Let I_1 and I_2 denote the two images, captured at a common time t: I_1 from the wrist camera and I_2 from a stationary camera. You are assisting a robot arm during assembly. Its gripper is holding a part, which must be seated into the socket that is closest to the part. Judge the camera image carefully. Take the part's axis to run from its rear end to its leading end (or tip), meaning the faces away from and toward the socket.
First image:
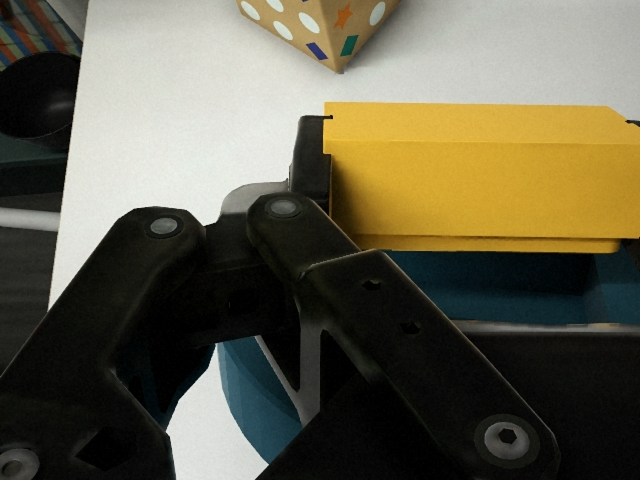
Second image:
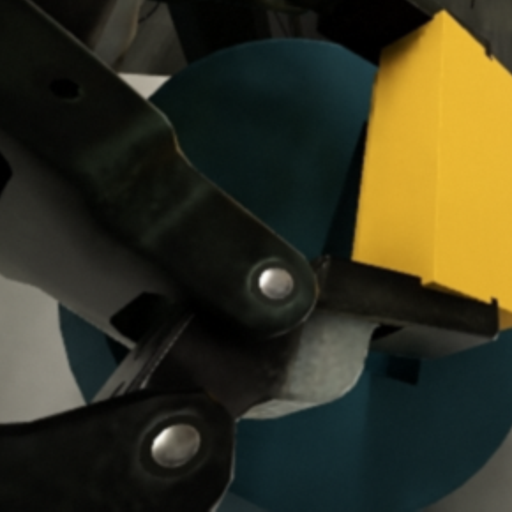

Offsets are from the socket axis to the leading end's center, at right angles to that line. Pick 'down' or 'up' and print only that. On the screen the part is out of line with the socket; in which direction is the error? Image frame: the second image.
up

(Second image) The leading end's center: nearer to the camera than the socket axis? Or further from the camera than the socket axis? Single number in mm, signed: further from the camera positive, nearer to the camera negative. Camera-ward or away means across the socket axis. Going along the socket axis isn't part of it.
-5.7

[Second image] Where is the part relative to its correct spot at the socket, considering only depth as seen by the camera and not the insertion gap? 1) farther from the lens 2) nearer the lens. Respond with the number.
2

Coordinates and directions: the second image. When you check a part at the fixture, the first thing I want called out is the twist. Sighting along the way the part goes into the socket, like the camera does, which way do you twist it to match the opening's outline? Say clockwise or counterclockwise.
clockwise

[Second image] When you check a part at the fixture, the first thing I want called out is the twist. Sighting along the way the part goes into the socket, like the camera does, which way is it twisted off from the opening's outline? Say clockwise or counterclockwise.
counterclockwise

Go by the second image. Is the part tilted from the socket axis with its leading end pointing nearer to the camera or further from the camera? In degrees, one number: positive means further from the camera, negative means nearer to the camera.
-7

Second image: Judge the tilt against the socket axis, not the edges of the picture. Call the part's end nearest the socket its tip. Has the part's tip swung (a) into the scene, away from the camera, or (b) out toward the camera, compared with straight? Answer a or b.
b

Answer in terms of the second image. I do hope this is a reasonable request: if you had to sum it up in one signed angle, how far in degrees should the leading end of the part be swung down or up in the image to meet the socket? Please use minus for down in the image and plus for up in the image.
-7°

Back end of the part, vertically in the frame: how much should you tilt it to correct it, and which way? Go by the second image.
7°, up

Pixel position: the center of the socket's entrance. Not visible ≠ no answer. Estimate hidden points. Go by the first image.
[464, 276]

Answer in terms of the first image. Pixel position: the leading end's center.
[468, 227]

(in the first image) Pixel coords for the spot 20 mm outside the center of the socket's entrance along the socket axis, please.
[472, 206]

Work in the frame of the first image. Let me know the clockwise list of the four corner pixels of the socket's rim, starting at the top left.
[342, 229], [593, 251], [612, 333], [322, 303]

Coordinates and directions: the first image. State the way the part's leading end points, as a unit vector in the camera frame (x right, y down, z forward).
[-0.01, 0.92, 0.39]

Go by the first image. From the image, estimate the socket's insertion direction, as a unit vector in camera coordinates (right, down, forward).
[0.01, 0.84, 0.54]

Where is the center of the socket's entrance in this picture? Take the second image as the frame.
[388, 242]

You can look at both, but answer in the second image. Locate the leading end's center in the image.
[405, 192]

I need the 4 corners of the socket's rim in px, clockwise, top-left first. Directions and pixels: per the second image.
[364, 120], [451, 175], [416, 386], [290, 346]

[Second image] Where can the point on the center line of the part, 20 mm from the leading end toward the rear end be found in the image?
[473, 164]

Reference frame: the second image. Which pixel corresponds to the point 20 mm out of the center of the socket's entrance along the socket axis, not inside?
[437, 215]

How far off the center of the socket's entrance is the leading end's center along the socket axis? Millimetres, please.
20.4 mm

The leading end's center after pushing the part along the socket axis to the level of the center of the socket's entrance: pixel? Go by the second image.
[355, 222]

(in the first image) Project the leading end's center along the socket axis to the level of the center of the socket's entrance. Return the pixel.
[459, 301]

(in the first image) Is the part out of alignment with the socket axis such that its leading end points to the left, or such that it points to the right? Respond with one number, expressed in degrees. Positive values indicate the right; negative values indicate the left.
1
